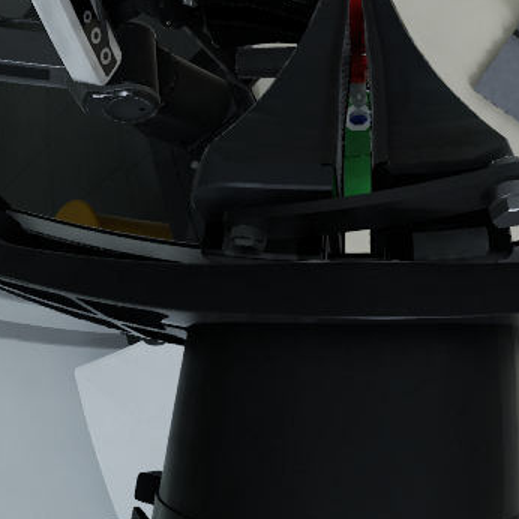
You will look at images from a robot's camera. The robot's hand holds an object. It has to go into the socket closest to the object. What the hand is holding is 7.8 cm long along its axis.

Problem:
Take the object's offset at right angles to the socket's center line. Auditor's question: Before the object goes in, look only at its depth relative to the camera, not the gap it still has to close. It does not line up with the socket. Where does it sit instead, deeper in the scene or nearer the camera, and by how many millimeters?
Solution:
Deeper in the scene, 2 mm

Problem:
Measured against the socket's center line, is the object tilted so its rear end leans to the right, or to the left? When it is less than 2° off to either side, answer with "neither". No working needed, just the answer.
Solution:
neither

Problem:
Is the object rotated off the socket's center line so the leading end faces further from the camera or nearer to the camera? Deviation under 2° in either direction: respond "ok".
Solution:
ok
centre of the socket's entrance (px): [358, 117]
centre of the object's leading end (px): [358, 105]
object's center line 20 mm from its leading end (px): [357, 67]
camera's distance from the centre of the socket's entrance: 17.2 cm
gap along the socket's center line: 5 mm
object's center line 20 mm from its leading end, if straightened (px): [356, 67]
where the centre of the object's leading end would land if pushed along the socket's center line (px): [359, 113]
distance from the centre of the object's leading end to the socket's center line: 2 mm
